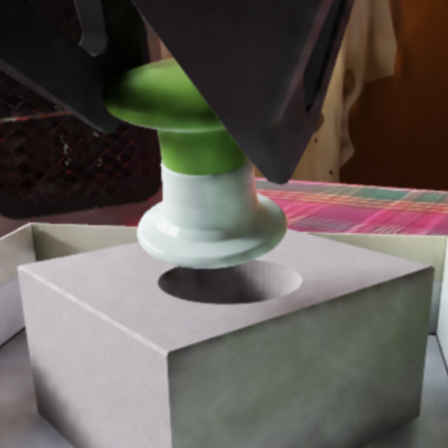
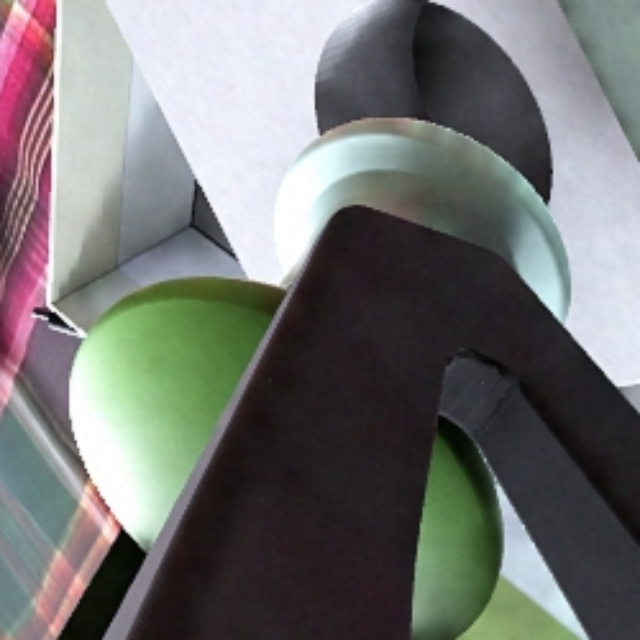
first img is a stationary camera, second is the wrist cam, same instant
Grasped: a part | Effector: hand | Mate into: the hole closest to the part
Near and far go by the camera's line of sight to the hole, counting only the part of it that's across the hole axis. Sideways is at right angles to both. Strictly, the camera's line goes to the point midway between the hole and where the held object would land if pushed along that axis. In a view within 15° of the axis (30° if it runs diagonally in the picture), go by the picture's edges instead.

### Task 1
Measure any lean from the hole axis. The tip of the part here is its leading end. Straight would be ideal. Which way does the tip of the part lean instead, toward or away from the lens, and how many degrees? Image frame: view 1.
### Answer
Away from the lens, 14.7°

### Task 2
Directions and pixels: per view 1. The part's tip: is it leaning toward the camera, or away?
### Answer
away

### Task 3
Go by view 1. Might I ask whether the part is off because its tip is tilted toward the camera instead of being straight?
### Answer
No

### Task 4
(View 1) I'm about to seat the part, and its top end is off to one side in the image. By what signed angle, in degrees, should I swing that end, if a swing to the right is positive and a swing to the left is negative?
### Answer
2.8°

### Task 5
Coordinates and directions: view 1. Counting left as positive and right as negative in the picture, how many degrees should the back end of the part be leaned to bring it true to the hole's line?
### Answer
-2.8°

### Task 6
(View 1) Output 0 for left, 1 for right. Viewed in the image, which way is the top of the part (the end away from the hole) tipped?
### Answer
0

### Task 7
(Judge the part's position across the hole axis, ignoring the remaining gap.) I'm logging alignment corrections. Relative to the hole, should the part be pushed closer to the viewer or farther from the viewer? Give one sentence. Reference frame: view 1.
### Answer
It should be pushed farther from the viewer.

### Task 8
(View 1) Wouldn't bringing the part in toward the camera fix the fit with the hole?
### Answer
No

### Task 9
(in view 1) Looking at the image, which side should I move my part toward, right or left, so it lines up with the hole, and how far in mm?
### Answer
Right, 3 mm

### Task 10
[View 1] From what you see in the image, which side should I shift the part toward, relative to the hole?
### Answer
The right

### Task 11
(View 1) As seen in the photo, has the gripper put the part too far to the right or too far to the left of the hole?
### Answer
It has put it too far to the left.
